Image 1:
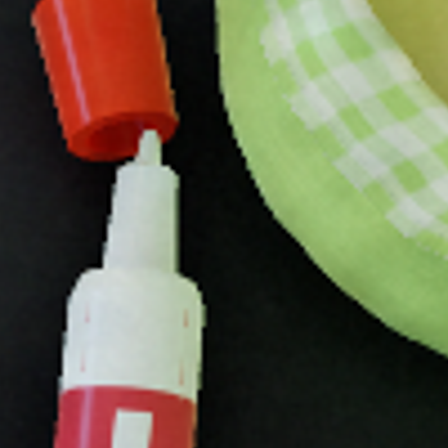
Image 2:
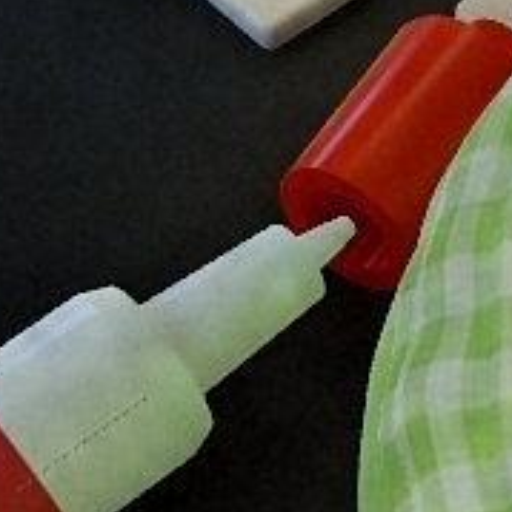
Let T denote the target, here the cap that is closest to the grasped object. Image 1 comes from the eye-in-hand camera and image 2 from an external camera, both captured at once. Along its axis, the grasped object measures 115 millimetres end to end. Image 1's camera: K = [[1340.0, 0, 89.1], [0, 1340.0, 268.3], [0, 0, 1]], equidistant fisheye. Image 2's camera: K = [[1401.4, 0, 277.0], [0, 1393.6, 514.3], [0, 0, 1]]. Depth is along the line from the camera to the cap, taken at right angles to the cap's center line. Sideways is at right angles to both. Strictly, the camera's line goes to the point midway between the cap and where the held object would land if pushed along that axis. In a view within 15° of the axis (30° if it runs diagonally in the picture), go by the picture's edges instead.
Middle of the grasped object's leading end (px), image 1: (150, 132)
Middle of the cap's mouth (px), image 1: (122, 136)
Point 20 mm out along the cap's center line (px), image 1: (151, 264)
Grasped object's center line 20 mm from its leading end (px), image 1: (139, 268)
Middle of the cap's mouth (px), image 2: (344, 231)
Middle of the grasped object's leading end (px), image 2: (350, 223)
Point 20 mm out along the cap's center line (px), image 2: (222, 372)
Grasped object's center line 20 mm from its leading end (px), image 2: (180, 344)
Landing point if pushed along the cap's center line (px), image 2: (368, 202)
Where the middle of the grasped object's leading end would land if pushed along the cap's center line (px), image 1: (146, 113)
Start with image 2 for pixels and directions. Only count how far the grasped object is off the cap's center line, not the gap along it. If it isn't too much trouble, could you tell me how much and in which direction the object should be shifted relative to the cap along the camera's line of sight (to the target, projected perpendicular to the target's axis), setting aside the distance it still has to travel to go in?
7.1 mm away from the camera
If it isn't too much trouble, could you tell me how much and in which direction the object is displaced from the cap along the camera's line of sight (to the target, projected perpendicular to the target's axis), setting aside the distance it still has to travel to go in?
7.1 mm toward the camera
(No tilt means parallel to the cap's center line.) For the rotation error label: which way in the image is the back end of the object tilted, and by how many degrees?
Left, 13°
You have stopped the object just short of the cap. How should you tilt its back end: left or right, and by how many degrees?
Right, 13°
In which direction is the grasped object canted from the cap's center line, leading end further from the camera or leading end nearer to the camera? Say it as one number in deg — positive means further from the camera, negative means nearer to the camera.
-10
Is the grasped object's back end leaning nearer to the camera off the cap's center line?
No
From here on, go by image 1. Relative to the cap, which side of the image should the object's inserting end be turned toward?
Left
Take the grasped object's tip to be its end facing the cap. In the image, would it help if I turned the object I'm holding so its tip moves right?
No
